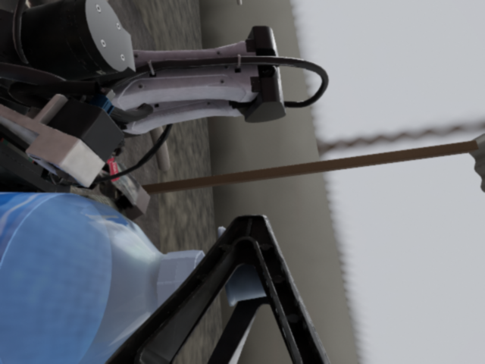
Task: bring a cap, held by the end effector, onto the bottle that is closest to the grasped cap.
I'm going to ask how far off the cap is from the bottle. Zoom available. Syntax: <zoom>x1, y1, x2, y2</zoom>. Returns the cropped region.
<zoom>120, 180, 260, 320</zoom>
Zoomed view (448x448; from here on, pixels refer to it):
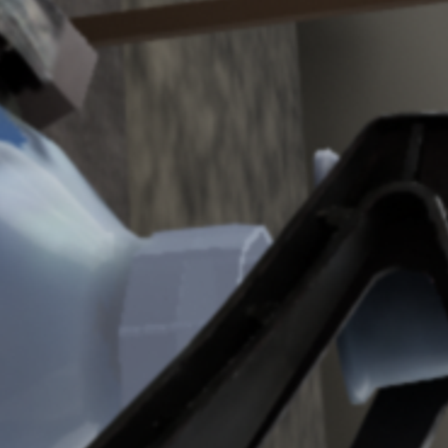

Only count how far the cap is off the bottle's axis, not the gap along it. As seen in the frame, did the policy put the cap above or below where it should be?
Above

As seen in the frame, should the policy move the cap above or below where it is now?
Below

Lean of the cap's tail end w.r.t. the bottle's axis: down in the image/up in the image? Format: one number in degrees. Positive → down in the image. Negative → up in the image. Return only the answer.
-3.9

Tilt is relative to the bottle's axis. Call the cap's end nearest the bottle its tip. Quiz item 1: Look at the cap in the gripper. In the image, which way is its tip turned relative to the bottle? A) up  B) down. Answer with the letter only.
B

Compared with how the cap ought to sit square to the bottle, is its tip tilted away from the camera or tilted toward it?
Toward it

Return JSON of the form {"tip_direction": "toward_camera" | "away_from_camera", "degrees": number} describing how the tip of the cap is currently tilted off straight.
{"tip_direction": "toward_camera", "degrees": 6.2}

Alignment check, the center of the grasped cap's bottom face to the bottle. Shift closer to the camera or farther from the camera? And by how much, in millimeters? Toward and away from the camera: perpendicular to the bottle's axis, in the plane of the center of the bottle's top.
7.7 mm farther

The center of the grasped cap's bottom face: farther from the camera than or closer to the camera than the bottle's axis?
Closer
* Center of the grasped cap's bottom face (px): [335, 273]
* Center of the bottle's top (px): [266, 322]
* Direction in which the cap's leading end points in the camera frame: [-0.99, 0.16, -0.03]
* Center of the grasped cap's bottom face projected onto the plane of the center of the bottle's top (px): [250, 282]
